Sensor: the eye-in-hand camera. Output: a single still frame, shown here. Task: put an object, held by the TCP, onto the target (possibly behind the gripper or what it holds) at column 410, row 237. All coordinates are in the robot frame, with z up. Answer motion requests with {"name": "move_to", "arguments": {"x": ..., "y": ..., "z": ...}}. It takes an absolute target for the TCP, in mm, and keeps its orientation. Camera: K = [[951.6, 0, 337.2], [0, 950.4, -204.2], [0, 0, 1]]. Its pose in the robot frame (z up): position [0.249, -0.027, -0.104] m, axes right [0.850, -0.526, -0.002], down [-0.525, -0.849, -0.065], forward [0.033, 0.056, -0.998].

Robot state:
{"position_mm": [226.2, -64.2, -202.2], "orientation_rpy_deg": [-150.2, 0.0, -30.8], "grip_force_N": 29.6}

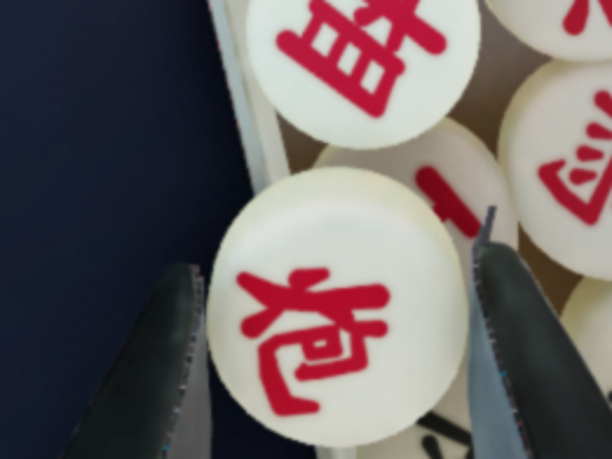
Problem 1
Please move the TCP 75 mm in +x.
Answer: {"name": "move_to", "arguments": {"x": 301.2, "y": -64.2, "z": -202.2}}

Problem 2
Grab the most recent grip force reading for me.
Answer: 29.6 N
